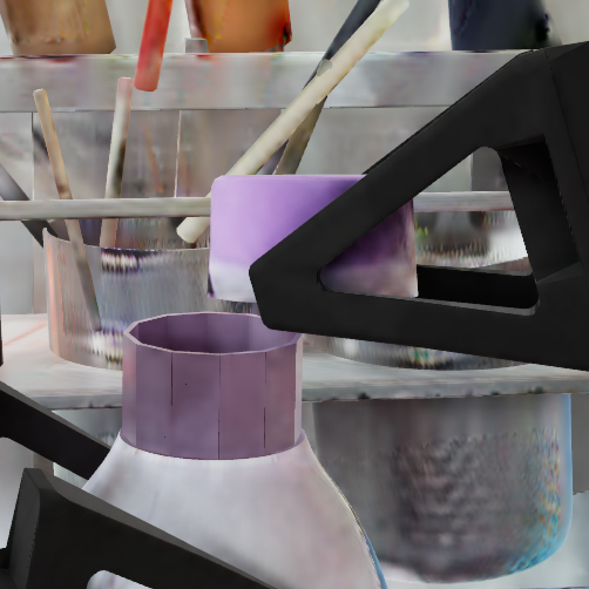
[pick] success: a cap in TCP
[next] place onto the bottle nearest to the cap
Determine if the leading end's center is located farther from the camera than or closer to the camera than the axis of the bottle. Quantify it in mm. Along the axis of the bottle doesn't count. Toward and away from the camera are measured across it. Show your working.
Leading end at (312, 297), bottle at (213, 331)
Gap along the axis ≈ 10.3 mm
Pushed straight on, it lands at (311, 340)
Its miss has a component of 7.2 px closer to the camera
Scale that way ≈ 1.04 px/mm
Offset = 7.2 / 1.04 = 6.9 mm
Final answer: Closer, 6.9 mm

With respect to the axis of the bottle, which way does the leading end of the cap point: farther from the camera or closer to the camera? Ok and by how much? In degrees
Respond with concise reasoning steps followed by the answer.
If it were straight, the cap would be seen about 77° from end-on
It's seen about 86° from end-on
Its top leans 86 - 77 = 9° farther from the camera, so its leading end points closer to the camera
Final answer: Closer, 9°

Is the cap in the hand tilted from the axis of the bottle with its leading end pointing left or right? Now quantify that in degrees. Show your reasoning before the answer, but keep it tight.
Leading end at (312, 297)
20 mm back along its center line: (311, 210)
If it were straight, that would be at (313, 212)
The difference has a component of 1.5 px left
At about 4.34 px/mm, that's 1.5 / 4.34 = 0.3 mm
Its top leans asin(0.3 / 20) = 1° that way, so its leading end points right
Final answer: Right, 1°

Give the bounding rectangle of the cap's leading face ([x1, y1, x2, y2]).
[206, 289, 417, 305]

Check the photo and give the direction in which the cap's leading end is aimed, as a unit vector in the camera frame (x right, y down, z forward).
[0.00, 1.00, 0.04]
